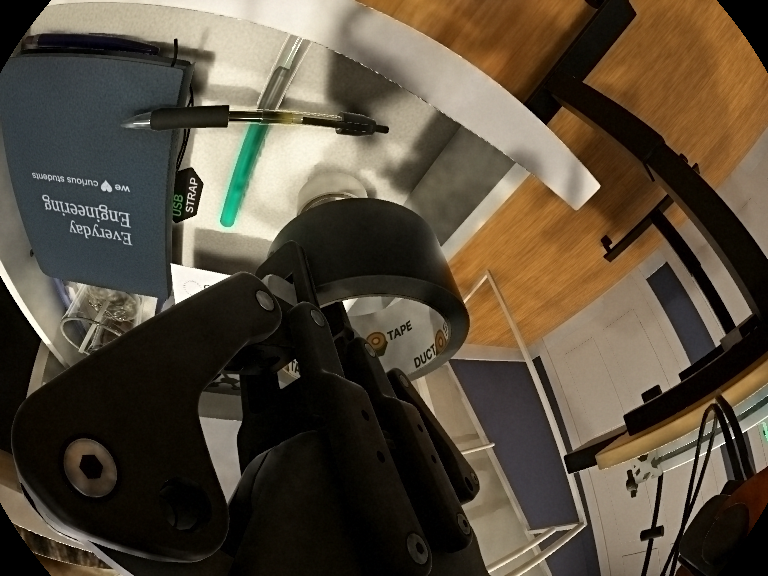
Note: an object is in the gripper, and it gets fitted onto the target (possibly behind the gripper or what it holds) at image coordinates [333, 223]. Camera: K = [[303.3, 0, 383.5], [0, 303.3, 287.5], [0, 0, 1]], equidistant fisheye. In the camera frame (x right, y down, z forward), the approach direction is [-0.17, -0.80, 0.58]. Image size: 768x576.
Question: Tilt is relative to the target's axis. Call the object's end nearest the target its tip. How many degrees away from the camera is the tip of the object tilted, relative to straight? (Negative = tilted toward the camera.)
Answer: 4°
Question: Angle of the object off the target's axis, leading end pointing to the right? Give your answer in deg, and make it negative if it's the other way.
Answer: 1
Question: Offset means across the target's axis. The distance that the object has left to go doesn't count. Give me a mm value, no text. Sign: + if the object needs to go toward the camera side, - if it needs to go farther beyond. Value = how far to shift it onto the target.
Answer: 2.3
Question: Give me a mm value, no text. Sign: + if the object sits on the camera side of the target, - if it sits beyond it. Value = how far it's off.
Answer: -2.3
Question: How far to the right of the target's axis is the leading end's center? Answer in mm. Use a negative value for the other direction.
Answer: 8.9
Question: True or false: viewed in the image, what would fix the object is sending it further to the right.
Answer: False
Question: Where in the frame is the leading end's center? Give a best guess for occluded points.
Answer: [354, 273]
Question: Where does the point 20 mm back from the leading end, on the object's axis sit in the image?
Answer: [357, 302]
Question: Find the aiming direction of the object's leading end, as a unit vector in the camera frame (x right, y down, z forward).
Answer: [-0.15, -0.75, 0.64]
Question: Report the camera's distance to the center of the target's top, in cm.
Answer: 19.2 cm
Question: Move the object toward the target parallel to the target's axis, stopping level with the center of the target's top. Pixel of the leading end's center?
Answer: [347, 224]
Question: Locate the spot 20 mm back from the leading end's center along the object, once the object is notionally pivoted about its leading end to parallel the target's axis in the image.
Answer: [358, 303]
